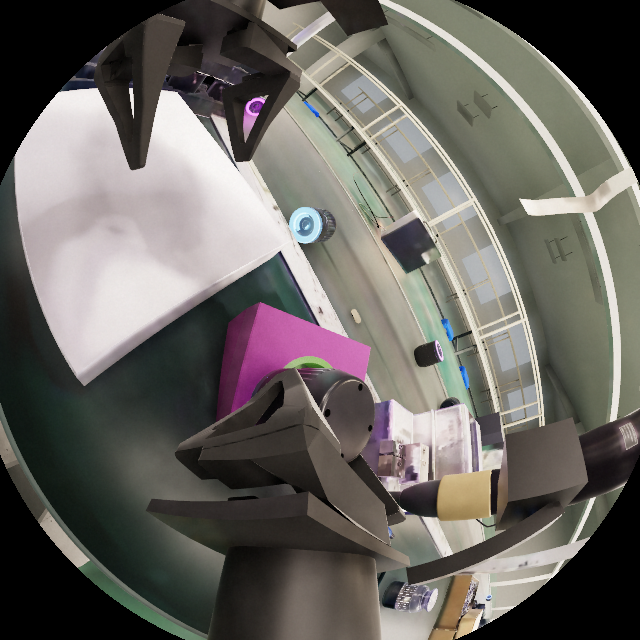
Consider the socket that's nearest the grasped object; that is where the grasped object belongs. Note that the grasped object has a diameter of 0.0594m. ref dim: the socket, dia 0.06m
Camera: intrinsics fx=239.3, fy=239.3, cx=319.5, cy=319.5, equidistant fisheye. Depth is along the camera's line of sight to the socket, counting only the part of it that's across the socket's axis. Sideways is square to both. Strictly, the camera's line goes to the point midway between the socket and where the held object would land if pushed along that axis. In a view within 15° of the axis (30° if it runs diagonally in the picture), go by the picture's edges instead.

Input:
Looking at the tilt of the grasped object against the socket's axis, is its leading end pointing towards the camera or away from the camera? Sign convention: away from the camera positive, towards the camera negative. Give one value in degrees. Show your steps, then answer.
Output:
If it were straight, the grasped object would be seen about 30° from end-on
It's seen about 37° from end-on
Its rear end leans 37 - 30 = 7° away from the camera, so its leading end points towards the camera
So: -7
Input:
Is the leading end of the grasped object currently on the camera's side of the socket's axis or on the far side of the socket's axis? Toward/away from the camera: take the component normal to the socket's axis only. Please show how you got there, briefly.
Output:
Leading end at (282, 406), socket at (308, 398)
Gap along the axis ≈ 9.3 mm
Pushed straight in, it lands at (277, 403)
Its miss has a component of 27.6 px towards the camera
Scale that way ≈ 1.07 px/mm
Offset = 27.6 / 1.07 = 25.8 mm
So: Camera's side
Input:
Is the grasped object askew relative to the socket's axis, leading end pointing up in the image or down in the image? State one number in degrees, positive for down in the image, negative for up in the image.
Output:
5
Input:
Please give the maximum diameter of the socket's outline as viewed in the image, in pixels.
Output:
71 px
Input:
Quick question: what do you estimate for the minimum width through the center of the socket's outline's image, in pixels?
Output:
59 px
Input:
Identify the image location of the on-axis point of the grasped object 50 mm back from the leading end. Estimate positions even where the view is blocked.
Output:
(332, 418)
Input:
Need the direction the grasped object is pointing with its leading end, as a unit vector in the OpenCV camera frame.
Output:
[-0.70, 0.13, 0.71]
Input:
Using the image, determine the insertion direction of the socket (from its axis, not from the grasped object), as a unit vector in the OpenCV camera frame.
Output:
[-0.58, 0.10, 0.81]
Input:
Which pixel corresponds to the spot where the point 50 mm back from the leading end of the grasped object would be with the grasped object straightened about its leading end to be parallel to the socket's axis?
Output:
(322, 423)
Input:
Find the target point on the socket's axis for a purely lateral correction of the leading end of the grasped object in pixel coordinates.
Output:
(315, 400)
